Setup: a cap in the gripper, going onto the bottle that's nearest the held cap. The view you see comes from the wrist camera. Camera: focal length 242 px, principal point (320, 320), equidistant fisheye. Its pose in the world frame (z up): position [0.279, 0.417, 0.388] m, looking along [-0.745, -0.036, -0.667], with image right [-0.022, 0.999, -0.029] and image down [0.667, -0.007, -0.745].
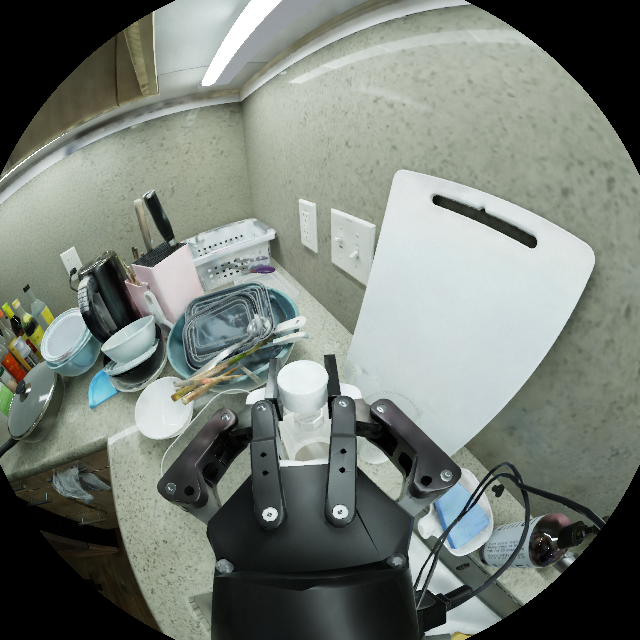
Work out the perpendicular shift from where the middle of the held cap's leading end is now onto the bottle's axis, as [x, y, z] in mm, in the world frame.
[-10.8, -1.3, 0.0]

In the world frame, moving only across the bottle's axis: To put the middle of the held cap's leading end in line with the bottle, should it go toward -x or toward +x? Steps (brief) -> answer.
Move to the right ≈ 0.7 mm, along [-0.19, 0.98, 0.00]
Move away from the viewer ≈ 10.8 mm, along [-0.98, -0.19, 0.00]
x: 0.7 × -0.19 + 10.8 × -0.98 = -10.7 mm
Answer: -x

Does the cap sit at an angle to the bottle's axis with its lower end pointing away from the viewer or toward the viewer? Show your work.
Lower end at (304, 395)
10 mm back along its center line: (303, 384)
If it were straight, that would be at (303, 386)
The difference has a component of 2.8 px away from the viewer
At about 1.39 px/mm, that's 2.8 / 1.39 = 2.0 mm
Its tail end leans asin(2.0 / 10) = 12° that way, so its lower end points toward the viewer
Answer: Toward

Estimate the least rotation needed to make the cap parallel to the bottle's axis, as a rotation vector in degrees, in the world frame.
[0, 12, 0]

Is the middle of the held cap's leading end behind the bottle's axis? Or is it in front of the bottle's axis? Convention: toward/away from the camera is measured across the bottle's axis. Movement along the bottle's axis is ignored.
In front

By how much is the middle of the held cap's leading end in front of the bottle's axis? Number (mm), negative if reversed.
10.8
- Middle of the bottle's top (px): (307, 410)
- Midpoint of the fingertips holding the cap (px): (303, 367)
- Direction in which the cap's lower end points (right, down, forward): [0.03, 0.87, 0.50]
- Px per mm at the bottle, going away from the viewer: 1.1
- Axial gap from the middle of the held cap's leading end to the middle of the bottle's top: 42.9 mm
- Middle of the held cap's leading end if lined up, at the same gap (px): (303, 381)
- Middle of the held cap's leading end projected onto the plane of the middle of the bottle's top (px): (308, 422)
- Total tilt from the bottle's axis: 12°
